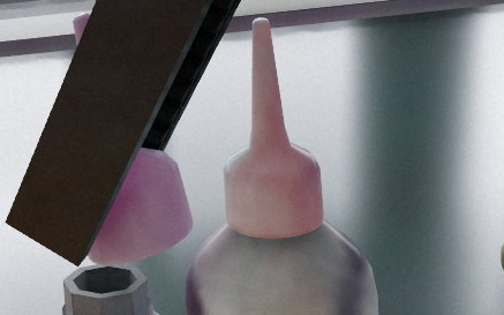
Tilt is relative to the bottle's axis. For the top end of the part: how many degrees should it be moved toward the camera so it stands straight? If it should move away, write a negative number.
+8°
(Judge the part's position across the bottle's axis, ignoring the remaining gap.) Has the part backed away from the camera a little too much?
Yes
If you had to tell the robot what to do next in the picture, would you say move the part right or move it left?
I'd say move it left.
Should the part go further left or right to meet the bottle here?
left
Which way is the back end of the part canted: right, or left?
It's canted left.
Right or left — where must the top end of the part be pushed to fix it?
It must be pushed to the right.
